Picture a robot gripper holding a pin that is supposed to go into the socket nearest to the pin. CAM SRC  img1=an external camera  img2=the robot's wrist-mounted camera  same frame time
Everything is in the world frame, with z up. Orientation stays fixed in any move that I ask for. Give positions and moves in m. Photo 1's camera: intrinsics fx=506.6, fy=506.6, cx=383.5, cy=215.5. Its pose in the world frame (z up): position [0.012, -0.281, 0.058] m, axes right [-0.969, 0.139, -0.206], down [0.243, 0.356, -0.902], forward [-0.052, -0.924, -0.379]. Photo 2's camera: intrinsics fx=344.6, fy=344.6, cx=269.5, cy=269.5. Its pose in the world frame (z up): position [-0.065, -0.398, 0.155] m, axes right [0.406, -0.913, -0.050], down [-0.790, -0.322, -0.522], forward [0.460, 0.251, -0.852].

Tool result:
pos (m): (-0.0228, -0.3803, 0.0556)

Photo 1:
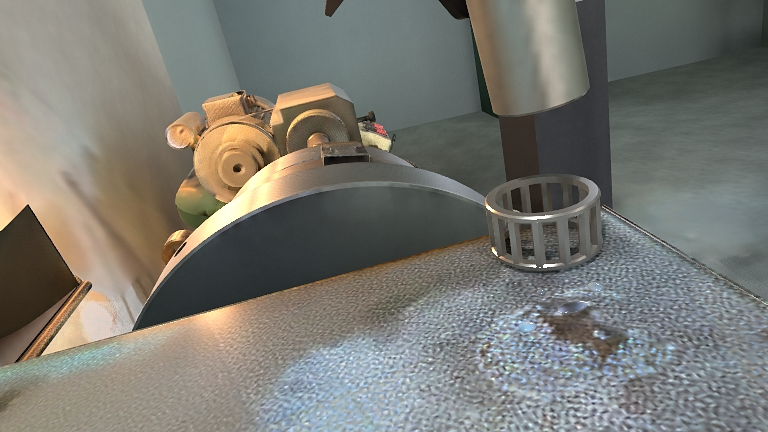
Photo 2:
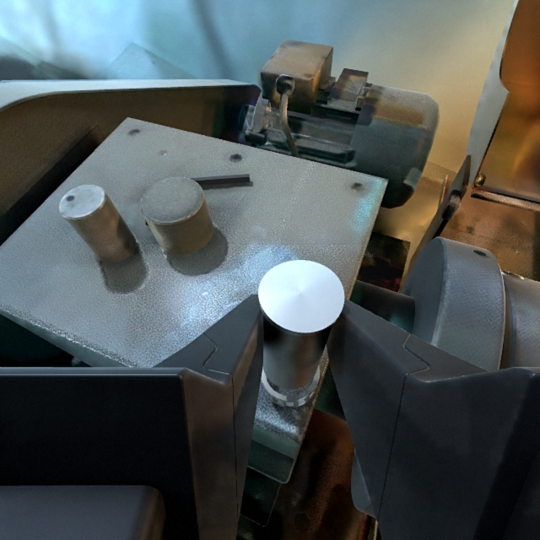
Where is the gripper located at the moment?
(-0.0228, -0.3803, 0.0556)
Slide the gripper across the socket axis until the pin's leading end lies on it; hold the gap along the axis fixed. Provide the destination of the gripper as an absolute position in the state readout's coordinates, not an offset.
(-0.0204, -0.3793, 0.0556)
